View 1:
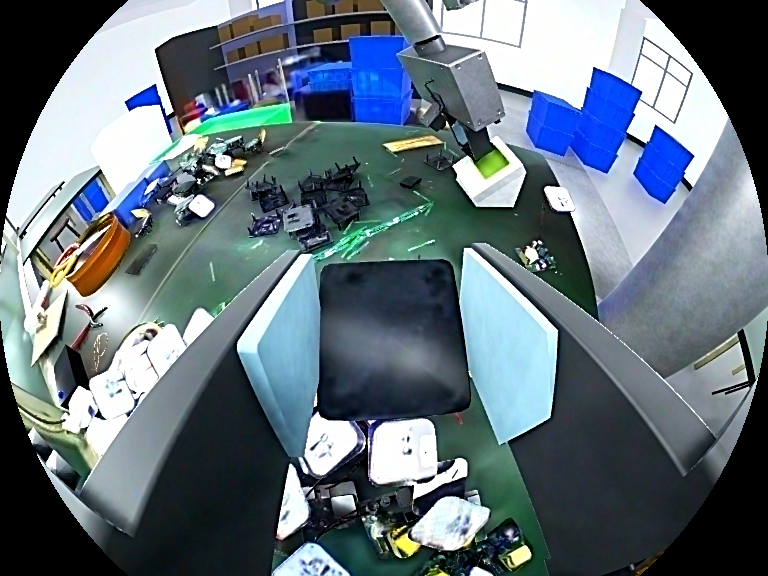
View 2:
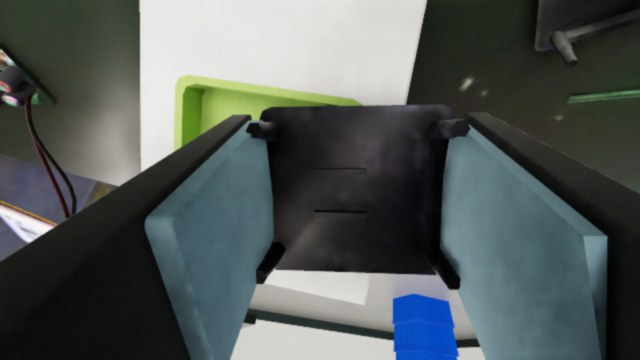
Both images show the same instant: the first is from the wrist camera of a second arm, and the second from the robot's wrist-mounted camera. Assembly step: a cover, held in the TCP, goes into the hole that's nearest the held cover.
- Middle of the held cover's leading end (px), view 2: (353, 190)
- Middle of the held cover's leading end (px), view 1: (477, 147)
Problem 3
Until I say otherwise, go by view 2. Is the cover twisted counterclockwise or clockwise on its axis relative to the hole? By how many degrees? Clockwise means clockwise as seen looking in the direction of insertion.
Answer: Counterclockwise, 9°
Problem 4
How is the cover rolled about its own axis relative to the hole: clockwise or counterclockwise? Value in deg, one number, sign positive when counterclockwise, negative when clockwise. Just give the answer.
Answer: 9
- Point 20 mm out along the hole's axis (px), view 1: (484, 153)
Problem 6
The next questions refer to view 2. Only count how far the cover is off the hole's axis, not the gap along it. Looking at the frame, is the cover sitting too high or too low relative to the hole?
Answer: Too low
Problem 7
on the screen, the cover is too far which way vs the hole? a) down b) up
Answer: a
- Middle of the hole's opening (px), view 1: (489, 161)
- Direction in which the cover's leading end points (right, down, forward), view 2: [0.10, -0.14, 0.99]
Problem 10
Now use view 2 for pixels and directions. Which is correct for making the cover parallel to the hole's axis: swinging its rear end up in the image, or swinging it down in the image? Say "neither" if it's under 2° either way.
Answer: Down
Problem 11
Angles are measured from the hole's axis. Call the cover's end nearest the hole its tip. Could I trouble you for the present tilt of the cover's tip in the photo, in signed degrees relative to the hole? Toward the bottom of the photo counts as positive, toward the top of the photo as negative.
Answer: +5°
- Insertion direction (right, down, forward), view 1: [0.65, 0.21, 0.73]
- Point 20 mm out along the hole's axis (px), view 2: (229, 191)
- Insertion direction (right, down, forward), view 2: [0.15, -0.22, 0.96]
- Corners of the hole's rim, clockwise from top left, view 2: (182, 82), (357, 107), (332, 258), (179, 227)
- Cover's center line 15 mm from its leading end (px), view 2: (353, 203)
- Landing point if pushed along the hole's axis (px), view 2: (354, 180)
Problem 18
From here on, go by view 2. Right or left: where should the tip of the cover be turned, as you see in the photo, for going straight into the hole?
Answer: right
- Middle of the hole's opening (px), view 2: (259, 173)
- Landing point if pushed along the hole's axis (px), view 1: (480, 151)
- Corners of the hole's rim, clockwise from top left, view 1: (470, 159), (493, 144), (510, 163), (485, 179)
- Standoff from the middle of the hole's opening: 11 mm
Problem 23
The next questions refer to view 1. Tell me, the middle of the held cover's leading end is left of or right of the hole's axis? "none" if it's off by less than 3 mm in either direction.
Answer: Left
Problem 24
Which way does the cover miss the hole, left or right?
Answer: left
